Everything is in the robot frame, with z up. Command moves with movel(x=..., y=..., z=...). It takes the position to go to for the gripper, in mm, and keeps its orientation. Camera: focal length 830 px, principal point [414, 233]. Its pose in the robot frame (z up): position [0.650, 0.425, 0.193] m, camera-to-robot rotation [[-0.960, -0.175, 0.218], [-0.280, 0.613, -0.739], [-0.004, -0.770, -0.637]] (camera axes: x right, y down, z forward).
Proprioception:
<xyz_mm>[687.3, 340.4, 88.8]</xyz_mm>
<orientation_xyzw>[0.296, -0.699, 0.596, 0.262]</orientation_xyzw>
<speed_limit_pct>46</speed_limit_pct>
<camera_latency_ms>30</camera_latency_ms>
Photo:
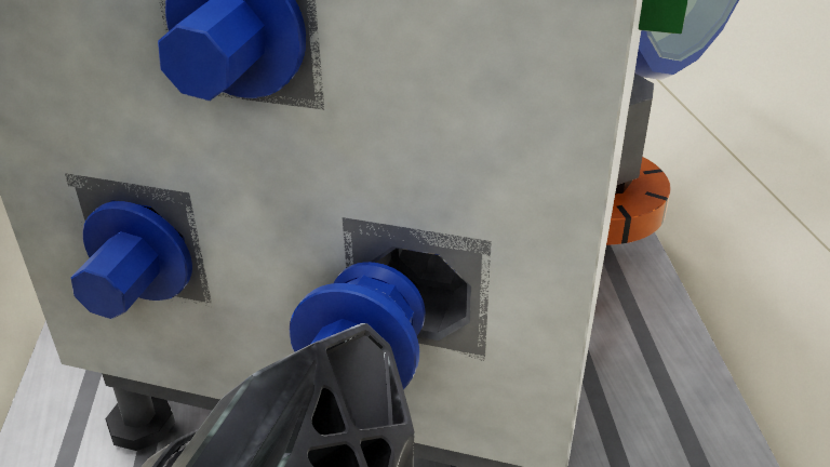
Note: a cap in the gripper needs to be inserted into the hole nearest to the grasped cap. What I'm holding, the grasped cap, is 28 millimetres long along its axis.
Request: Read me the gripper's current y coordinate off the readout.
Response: 340.4 mm
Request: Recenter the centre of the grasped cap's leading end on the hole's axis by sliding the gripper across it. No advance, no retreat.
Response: movel(x=681.4, y=340.4, z=89.3)
